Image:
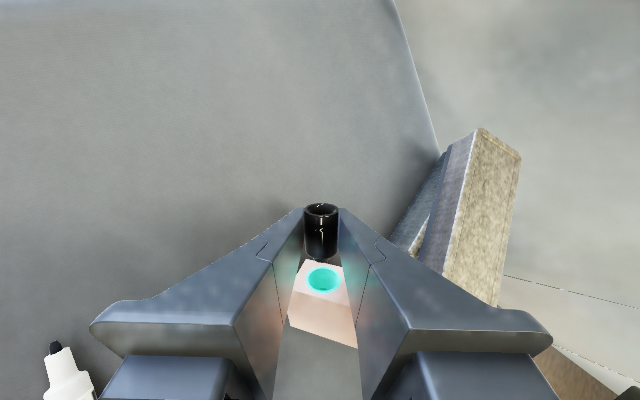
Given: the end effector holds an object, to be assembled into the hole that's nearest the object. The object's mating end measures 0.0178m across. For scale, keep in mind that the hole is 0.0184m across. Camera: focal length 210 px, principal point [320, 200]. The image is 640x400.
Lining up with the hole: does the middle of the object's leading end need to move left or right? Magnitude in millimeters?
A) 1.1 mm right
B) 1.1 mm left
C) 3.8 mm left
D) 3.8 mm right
A

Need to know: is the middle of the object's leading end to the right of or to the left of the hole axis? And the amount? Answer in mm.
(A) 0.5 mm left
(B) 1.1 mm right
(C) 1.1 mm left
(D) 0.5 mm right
C

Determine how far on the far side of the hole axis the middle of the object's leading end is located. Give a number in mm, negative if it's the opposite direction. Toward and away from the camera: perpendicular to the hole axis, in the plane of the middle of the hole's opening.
-5.7

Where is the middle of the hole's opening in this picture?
[323, 278]

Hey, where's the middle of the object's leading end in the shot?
[321, 258]

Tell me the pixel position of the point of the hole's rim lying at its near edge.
[322, 290]

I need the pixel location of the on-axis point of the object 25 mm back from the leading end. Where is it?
[321, 216]

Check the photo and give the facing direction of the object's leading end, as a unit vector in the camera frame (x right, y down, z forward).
[0.00, 0.94, 0.34]

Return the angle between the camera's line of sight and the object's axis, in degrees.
55°

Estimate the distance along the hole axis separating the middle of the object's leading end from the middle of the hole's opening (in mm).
20.8 mm

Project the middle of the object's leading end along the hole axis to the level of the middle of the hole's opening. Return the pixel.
[321, 286]

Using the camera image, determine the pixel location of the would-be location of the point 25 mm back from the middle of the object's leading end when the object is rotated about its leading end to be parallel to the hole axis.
[321, 218]

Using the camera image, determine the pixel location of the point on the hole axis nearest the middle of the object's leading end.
[323, 251]
